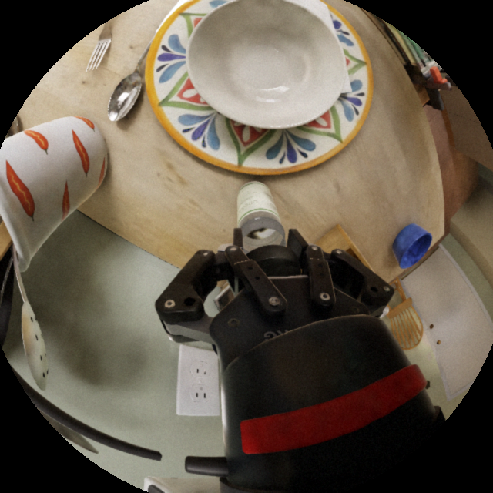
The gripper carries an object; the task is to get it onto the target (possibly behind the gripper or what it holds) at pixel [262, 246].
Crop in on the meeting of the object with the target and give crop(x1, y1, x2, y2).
crop(220, 200, 330, 310)
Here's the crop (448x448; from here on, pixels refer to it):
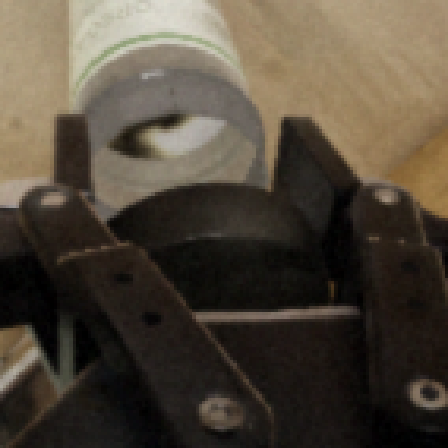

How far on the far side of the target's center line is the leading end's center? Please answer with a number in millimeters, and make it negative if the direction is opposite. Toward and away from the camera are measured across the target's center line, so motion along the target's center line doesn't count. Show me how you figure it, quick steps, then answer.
Leading end at (200, 270), target at (174, 188)
Gap along the axis ≈ 21.6 mm
Pushed straight on, it lands at (186, 201)
Its miss has a component of 15.4 px away from the camera
Scale that way ≈ 3.24 px/mm
Offset = 15.4 / 3.24 = 4.8 mm
Final answer: 4.8
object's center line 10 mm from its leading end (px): (207, 308)
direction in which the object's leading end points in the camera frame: [-0.06, -0.68, 0.73]
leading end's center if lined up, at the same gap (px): (187, 257)
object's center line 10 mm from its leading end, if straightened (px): (207, 307)
